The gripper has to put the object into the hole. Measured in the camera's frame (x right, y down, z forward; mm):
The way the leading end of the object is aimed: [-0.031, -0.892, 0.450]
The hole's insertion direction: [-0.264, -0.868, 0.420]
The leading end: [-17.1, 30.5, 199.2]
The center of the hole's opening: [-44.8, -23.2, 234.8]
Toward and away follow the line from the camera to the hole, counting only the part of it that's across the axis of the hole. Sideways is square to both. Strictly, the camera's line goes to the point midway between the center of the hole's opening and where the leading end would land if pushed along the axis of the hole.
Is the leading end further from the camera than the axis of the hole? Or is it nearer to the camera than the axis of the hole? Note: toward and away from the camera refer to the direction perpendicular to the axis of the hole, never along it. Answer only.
nearer

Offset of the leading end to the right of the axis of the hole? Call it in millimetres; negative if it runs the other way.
+9.6

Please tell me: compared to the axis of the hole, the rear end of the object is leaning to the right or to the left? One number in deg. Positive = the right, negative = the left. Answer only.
-14
